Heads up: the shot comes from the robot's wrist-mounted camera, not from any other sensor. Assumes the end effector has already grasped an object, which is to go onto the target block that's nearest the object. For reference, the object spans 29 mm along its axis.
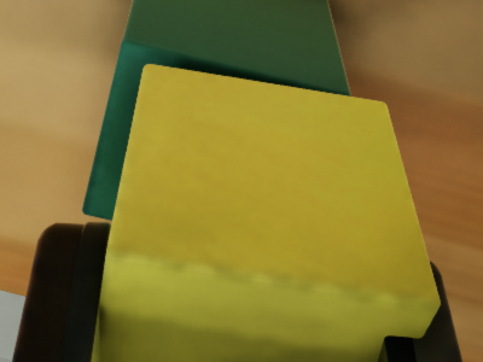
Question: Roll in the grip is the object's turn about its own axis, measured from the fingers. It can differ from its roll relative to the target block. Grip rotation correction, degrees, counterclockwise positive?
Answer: +6°
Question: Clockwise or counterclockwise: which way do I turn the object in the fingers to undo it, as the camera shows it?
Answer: counterclockwise
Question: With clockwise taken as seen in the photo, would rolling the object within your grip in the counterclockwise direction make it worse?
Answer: No
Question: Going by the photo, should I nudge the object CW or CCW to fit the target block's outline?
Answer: Nudge it 5° CW.
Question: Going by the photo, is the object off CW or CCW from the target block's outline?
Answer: It's off 5° CCW.
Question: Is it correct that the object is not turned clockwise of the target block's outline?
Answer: Yes
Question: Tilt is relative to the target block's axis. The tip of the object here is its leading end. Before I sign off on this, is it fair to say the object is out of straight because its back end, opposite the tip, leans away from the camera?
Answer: Yes
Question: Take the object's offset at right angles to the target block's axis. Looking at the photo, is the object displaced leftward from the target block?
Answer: No
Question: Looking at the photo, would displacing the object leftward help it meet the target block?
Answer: Yes
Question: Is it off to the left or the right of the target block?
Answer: right
